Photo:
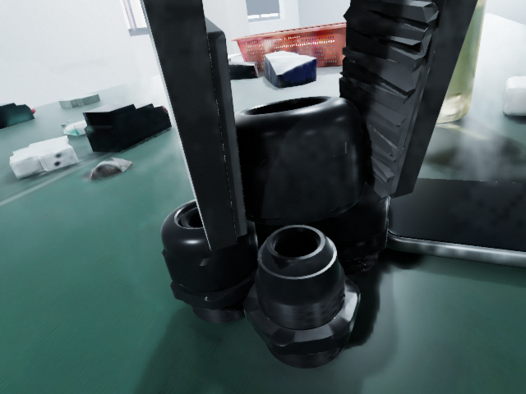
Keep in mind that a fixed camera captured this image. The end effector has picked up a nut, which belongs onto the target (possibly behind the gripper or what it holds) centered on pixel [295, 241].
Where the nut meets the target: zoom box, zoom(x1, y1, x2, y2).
zoom(150, 50, 450, 350)
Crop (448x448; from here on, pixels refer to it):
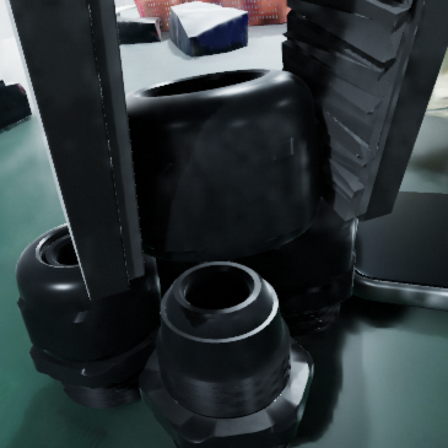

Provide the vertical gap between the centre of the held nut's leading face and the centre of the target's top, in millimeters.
20.1

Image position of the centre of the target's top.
(216, 285)

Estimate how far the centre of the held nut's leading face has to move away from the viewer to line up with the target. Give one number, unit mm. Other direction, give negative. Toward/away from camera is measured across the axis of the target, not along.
5.0

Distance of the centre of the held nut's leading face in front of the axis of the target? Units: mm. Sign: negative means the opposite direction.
5.0

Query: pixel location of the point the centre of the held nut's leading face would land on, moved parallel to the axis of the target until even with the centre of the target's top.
(226, 298)

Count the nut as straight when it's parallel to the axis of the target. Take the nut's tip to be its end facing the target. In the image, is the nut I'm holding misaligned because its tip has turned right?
Yes

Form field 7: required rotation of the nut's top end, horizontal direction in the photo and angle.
Right, 2°

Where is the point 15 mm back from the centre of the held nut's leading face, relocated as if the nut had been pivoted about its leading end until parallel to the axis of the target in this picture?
(212, 146)

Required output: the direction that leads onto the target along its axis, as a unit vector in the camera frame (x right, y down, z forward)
[0.13, 0.88, 0.46]

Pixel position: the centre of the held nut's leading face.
(218, 217)

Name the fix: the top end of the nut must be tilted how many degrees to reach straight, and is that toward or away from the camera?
6 degrees toward the camera

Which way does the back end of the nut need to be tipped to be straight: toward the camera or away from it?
The back end needs to be tipped toward the camera.

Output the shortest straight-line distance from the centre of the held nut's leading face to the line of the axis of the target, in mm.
5.4
